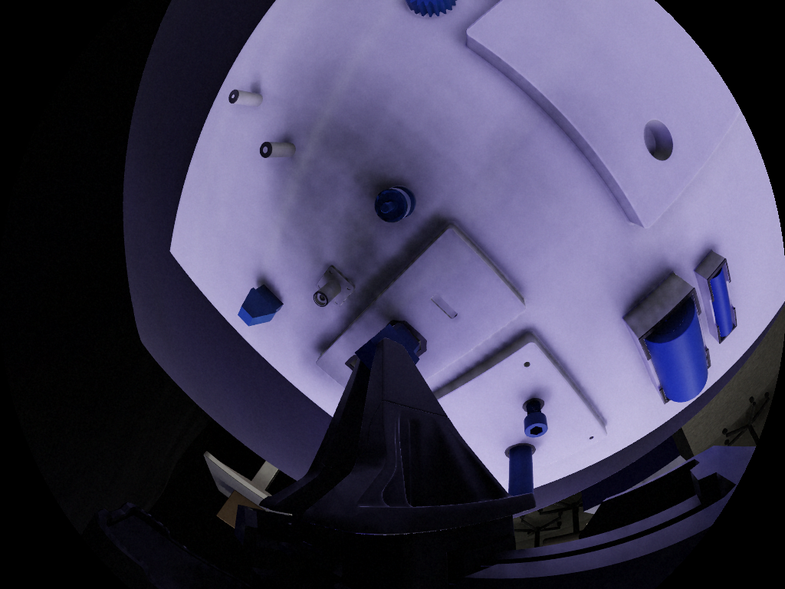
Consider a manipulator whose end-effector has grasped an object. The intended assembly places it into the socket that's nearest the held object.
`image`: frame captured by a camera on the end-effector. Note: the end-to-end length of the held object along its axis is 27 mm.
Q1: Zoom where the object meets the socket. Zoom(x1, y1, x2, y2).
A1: zoom(360, 280, 460, 380)
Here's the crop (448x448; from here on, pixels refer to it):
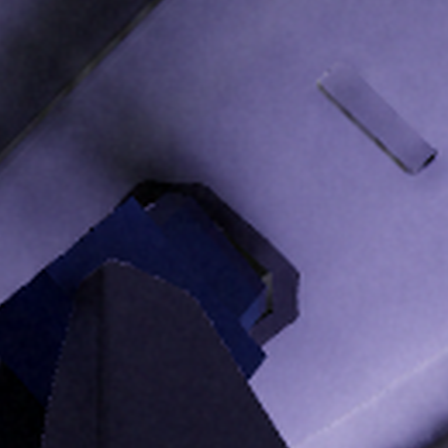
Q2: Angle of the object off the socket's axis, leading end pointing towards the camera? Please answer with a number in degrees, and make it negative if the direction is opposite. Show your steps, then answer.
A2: Leading end at (205, 259)
10 mm back along its center line: (163, 302)
If it were straight, that would be at (182, 313)
The difference has a component of 1.4 px nearer to the camera
At about 7.56 px/mm, that's 1.4 / 7.56 = 0.2 mm
Its rear end leans asin(0.2 / 10) = 1° that way, so its leading end points further from the camera
Final answer: -1
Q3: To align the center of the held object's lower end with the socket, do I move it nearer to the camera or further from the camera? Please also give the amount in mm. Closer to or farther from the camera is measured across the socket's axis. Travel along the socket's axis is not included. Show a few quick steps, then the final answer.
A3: Leading end at (205, 259), socket at (204, 264)
Gap along the axis ≈ 2.9 mm
Pushed straight in, it lands at (212, 244)
Its miss has a component of 21.8 px nearer to the camera
Scale that way ≈ 7.23 px/mm
Offset = 21.8 / 7.23 = 3.0 mm
Final answer: Further, 3.0 mm
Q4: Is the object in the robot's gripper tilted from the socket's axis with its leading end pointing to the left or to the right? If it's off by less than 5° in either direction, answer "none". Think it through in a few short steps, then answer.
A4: Leading end at (205, 259)
10 mm back along its center line: (163, 302)
If it were straight, that would be at (182, 313)
The difference has a component of 21.3 px to the left
At about 9.87 px/mm, that's 21.3 / 9.87 = 2.2 mm
Its rear end leans asin(2.2 / 10) = 13° that way, so its leading end points to the right
Final answer: Right
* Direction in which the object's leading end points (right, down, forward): [0.47, -0.31, 0.83]
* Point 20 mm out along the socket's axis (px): (155, 377)
